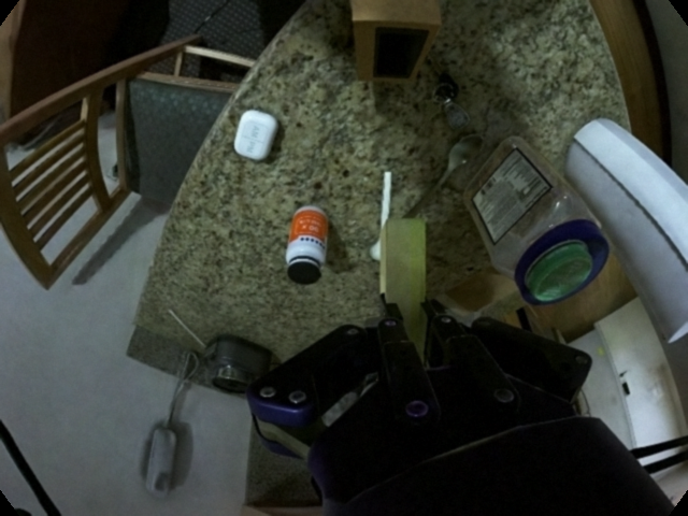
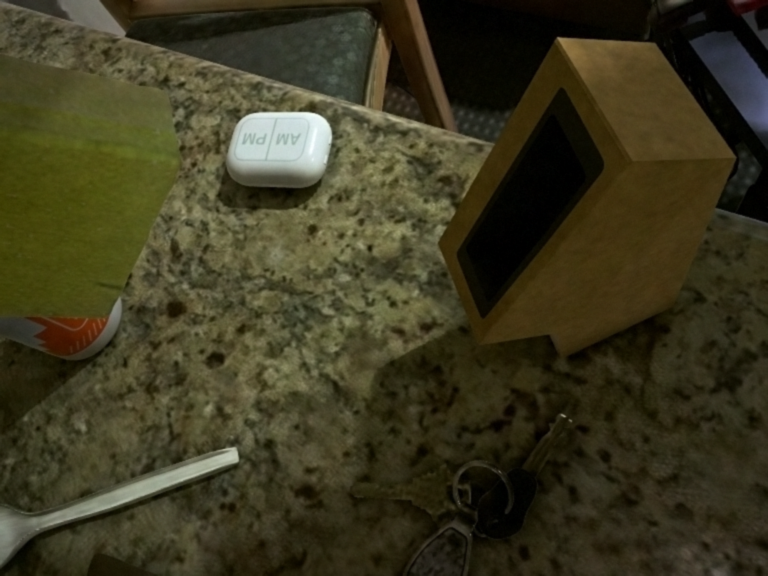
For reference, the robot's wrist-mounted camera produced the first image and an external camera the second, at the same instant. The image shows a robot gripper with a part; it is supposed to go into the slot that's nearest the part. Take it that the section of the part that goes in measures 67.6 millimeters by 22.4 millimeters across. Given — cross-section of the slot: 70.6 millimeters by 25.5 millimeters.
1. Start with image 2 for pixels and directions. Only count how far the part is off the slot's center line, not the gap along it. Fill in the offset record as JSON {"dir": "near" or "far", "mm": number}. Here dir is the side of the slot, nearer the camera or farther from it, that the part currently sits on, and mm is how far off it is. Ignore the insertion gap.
{"dir": "near", "mm": 6.6}
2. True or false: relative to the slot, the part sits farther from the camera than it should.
False
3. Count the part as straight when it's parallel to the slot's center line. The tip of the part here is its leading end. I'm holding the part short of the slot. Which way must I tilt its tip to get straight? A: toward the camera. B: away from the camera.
A
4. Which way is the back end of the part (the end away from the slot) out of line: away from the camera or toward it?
Toward it
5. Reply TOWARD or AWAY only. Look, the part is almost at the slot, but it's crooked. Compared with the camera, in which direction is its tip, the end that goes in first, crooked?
AWAY
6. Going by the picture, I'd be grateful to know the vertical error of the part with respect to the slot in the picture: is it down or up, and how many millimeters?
Up, 6.9 mm
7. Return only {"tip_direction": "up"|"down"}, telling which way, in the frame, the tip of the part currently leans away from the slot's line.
{"tip_direction": "down"}
